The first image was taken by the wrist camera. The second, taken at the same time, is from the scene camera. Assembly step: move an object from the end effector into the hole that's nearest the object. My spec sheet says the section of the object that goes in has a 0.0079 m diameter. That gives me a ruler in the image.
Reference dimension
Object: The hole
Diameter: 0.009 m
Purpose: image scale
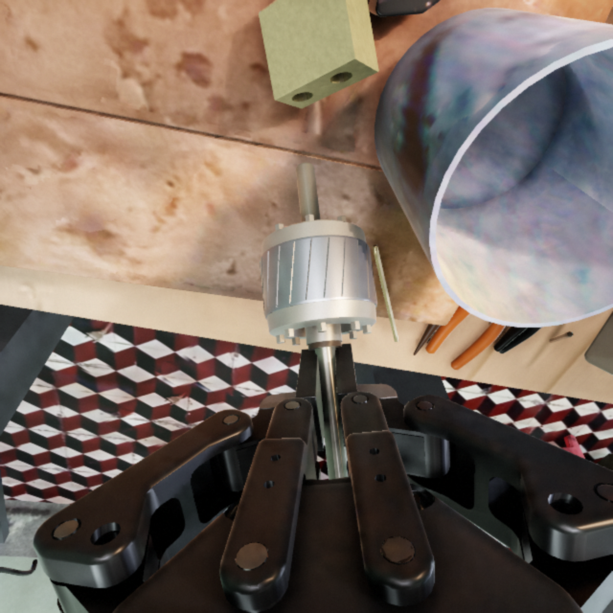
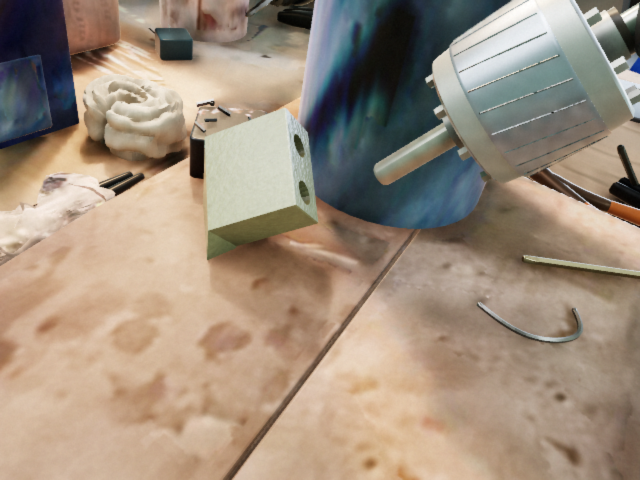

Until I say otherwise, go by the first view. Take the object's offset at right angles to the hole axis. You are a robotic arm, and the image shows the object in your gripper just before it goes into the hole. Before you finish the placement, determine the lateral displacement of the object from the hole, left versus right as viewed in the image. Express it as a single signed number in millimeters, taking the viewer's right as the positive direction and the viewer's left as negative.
-4 mm

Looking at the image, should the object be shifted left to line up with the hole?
No

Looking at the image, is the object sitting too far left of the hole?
Yes

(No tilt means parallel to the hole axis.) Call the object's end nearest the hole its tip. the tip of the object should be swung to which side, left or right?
left

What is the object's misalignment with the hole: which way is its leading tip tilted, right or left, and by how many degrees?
Right, 3 degrees

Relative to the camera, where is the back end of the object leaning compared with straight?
Toward the camera
